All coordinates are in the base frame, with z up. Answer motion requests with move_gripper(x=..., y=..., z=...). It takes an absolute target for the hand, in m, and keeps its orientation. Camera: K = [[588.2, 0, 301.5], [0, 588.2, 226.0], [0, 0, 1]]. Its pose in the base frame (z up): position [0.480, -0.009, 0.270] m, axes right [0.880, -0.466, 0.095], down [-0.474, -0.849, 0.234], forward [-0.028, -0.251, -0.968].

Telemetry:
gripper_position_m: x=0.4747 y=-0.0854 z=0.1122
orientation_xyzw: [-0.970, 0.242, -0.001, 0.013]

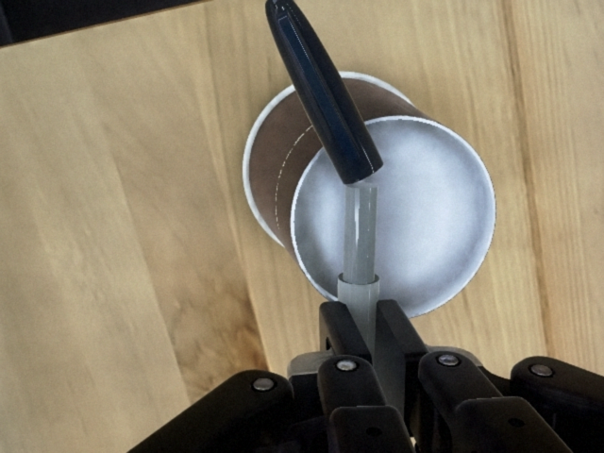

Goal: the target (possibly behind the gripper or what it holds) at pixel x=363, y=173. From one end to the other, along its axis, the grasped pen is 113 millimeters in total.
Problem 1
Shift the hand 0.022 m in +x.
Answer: move_gripper(x=0.4967, y=-0.0854, z=0.1122)
